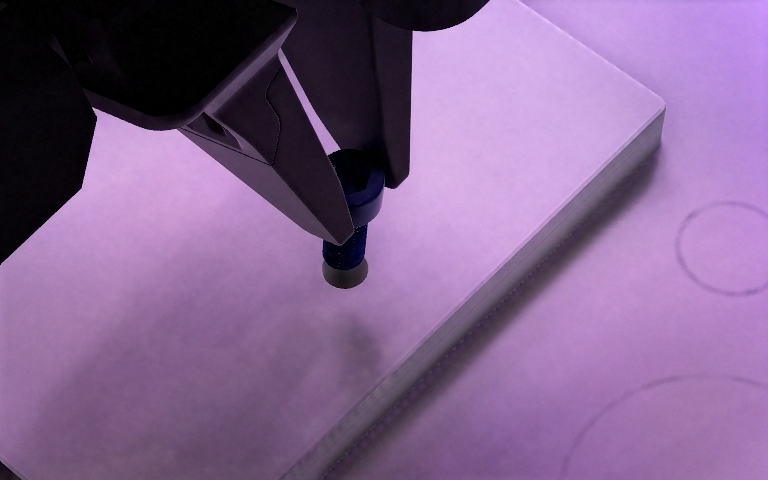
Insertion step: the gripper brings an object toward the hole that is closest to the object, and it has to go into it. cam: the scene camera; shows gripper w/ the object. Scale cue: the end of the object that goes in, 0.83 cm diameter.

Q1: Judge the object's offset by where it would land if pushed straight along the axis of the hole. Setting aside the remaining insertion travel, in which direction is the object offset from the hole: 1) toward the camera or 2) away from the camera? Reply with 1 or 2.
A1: 1
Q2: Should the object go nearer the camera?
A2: No
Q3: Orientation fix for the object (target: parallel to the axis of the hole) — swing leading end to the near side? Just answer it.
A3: yes
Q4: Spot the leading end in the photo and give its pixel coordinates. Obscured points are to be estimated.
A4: (343, 253)
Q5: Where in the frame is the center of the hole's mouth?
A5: (344, 268)
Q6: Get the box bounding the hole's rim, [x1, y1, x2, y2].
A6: [322, 249, 367, 288]
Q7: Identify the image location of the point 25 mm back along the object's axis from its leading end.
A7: (351, 186)
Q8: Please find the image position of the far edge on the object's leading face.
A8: (343, 234)
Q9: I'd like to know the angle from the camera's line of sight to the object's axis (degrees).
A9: 30°
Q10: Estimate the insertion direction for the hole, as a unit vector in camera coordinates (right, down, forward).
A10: [0.00, 0.55, 0.84]
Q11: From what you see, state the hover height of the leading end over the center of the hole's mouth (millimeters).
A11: 10.4 mm
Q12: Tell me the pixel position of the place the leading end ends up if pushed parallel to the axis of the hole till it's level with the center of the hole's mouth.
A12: (344, 282)
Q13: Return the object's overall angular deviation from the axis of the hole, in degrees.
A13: 6°
